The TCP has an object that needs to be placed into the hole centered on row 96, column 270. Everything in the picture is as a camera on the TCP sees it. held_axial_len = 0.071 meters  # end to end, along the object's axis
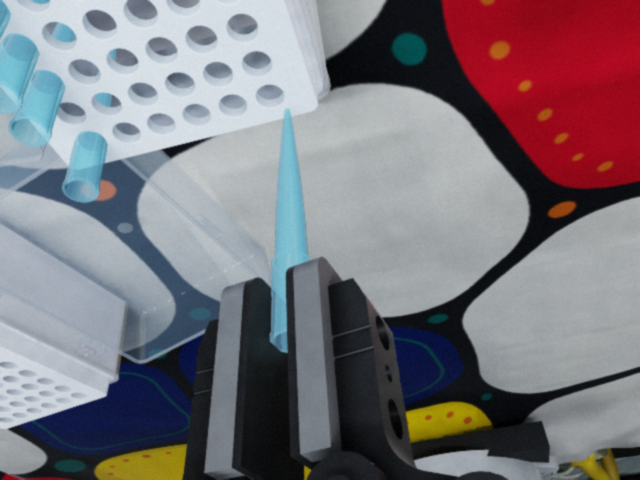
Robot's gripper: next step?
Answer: Move the object 4 mm to the left and 2 mm nearer to the camera. Then guide it straight in.
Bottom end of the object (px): (287, 110)
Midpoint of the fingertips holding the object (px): (294, 324)
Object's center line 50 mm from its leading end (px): (291, 255)
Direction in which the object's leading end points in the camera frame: [-0.05, -0.77, 0.64]
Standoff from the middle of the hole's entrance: 3 mm
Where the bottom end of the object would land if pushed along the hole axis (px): (286, 102)
